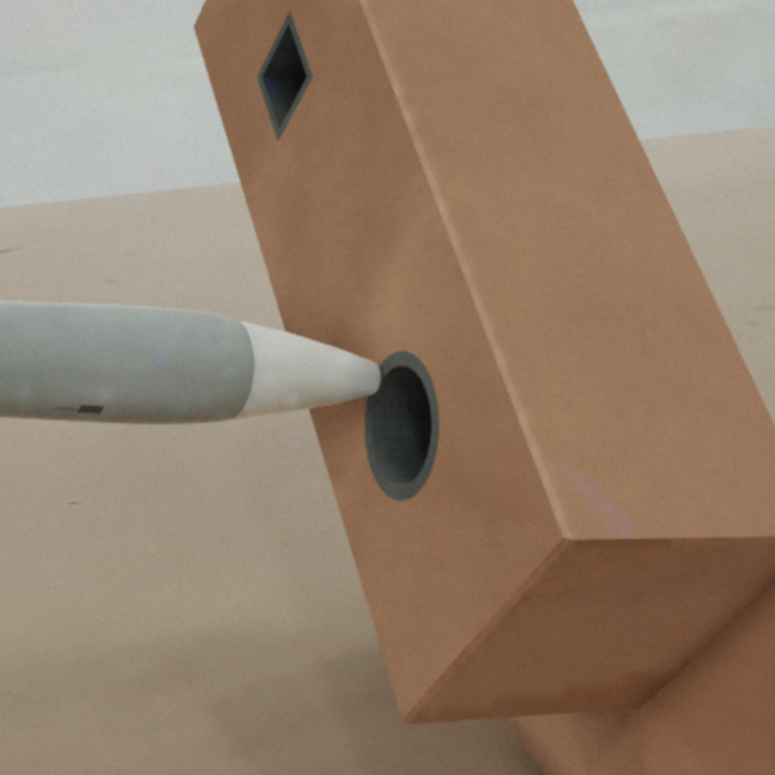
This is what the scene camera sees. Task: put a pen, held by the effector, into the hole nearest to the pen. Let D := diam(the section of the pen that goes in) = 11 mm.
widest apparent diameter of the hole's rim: 120 px
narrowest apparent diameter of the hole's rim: 59 px
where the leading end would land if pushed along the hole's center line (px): [375, 378]
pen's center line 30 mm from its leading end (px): [89, 363]
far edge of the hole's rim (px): [371, 424]
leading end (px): [373, 378]
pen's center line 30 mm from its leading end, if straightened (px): [86, 369]
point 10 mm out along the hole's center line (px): [308, 423]
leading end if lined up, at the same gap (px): [398, 425]
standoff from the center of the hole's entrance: 0.3 mm
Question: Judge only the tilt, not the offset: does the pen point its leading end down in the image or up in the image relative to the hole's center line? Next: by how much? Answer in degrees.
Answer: down, 1 degree
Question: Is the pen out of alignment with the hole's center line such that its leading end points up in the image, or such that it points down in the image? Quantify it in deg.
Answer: down, 1 degree
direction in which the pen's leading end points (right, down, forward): [0.87, 0.05, 0.48]
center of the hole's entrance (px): [400, 425]
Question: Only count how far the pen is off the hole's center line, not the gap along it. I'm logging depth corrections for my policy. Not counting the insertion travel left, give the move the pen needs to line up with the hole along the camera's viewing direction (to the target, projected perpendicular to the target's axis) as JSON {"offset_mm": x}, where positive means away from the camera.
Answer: {"offset_mm": -5.2}
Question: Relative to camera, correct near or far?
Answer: Near
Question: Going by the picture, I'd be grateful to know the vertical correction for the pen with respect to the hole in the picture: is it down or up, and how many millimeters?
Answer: Down, 4.6 mm
